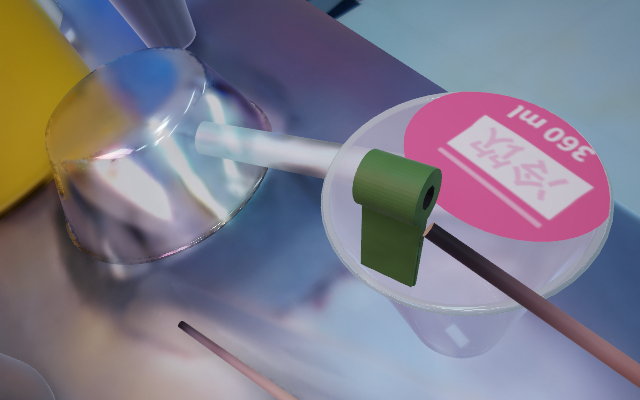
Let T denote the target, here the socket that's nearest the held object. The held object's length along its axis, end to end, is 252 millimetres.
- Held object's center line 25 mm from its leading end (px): [507, 284]
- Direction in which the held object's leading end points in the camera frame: [-0.82, -0.57, 0.03]
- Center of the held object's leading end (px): [428, 229]
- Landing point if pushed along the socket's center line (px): [413, 223]
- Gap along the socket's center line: 4 mm

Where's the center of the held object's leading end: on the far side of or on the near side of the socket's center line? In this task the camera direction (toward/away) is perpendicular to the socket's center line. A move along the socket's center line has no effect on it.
Near side
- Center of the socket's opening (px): [428, 197]

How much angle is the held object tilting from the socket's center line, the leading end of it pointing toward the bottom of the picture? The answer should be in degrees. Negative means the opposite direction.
-15

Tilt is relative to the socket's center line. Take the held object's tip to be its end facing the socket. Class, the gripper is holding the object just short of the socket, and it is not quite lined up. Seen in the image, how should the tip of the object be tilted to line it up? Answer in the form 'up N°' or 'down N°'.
down 15°

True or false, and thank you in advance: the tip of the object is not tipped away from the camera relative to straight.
True
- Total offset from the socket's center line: 9 mm
